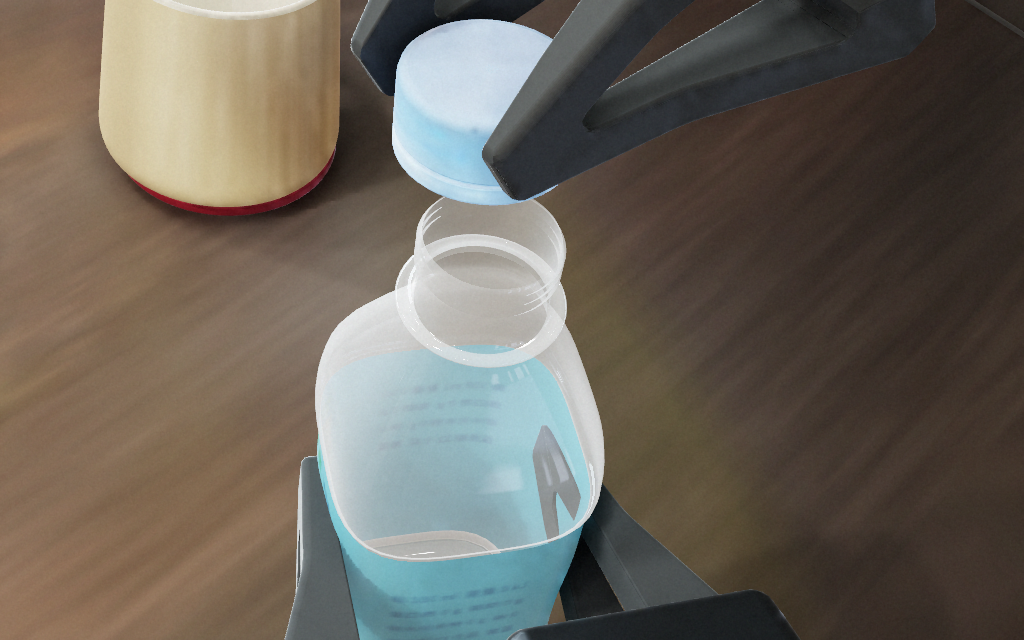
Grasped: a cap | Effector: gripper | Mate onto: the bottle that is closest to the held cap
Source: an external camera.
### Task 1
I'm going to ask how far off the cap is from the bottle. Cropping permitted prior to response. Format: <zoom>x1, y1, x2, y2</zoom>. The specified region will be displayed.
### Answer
<zoom>330, 50, 690, 410</zoom>
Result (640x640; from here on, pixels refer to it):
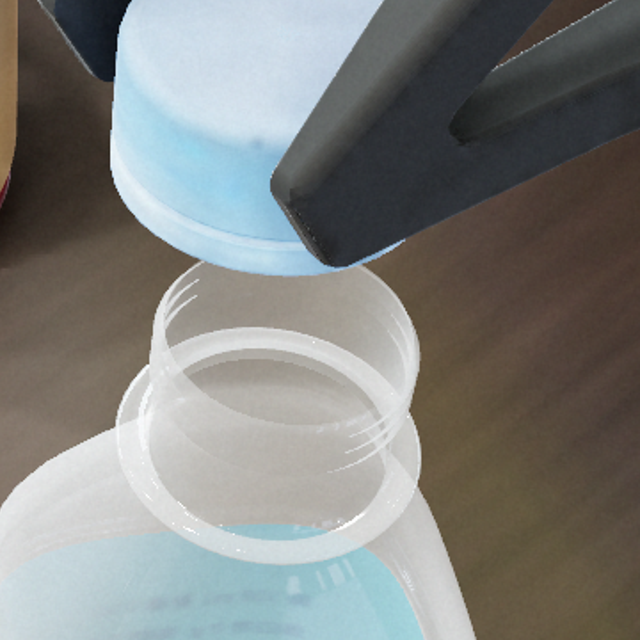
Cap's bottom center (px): (272, 171)
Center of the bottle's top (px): (289, 333)
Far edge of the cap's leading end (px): (292, 74)
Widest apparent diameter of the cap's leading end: 325 px
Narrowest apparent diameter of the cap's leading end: 205 px
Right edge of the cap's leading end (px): (433, 195)
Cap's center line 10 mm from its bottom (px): (282, 86)
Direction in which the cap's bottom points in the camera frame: [-0.10, 0.69, 0.71]
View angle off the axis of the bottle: 45°
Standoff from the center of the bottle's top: 20 mm
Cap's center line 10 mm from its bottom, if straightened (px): (287, 90)
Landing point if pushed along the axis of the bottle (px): (245, 319)
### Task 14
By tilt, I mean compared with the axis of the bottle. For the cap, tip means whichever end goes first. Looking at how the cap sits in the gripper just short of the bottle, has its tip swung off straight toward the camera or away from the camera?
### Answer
Its tip has swung 3° toward the camera.
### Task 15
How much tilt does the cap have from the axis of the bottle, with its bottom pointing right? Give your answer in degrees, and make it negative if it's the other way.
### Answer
+3
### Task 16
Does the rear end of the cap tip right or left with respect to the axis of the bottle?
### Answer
Left
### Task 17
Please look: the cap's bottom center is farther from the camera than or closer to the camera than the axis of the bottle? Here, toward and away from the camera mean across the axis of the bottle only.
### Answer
Farther
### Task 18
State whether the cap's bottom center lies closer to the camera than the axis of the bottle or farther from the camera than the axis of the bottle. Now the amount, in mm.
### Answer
1 mm farther
